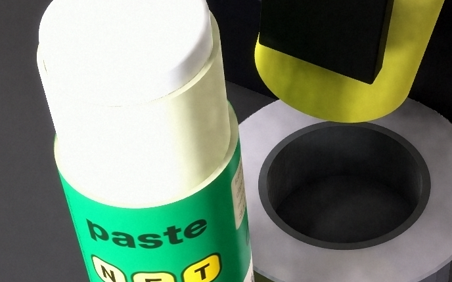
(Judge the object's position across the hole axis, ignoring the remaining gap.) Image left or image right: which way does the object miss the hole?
Image left
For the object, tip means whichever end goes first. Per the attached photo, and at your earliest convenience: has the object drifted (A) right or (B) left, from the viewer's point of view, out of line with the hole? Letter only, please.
B
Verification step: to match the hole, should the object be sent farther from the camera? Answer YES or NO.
YES
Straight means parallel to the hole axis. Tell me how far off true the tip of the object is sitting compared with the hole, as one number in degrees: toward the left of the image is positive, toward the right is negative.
13°
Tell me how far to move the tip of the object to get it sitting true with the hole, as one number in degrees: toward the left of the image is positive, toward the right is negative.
-13°
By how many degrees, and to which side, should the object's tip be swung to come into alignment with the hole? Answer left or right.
13 degrees, right
